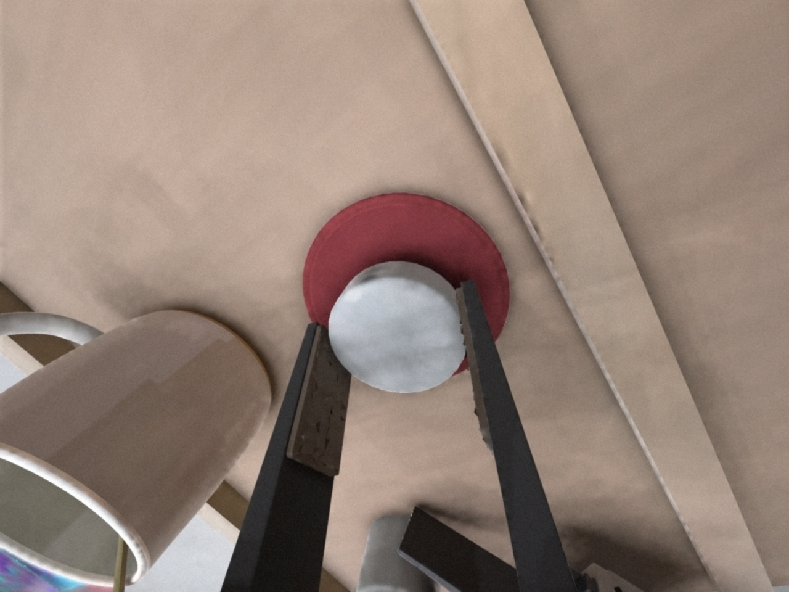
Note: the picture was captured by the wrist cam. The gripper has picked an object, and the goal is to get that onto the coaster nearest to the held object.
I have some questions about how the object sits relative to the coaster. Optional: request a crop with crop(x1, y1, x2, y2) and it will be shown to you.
crop(230, 30, 680, 480)
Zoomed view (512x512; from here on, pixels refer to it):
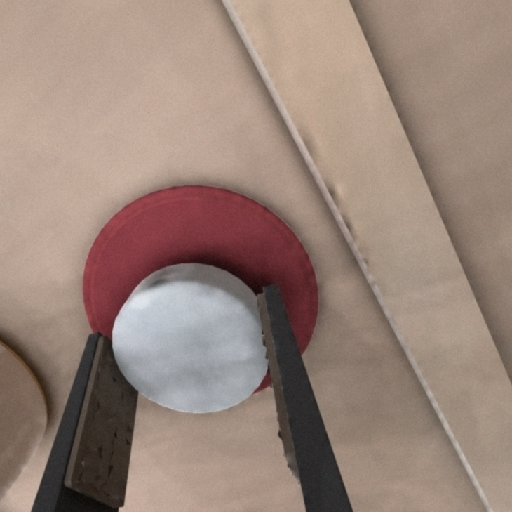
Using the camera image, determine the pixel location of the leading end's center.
(194, 328)
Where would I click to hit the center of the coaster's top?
(194, 309)
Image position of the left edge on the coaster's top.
(82, 274)
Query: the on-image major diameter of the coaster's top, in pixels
239
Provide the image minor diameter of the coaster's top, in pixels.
214
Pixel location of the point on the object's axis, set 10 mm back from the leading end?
(190, 345)
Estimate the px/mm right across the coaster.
2.7
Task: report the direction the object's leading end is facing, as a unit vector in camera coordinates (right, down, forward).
[0.15, -0.46, 0.87]
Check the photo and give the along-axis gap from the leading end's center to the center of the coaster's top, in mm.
11.3
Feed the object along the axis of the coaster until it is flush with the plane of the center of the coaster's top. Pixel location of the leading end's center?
(198, 314)
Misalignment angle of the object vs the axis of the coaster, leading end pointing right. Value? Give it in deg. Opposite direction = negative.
-1.4
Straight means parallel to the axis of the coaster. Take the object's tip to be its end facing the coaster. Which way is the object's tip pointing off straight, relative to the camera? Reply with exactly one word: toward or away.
toward
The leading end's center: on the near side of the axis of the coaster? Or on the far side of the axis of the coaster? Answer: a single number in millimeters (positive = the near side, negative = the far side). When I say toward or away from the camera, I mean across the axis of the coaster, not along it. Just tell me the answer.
-1.3
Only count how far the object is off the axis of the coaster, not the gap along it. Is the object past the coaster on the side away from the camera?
Yes
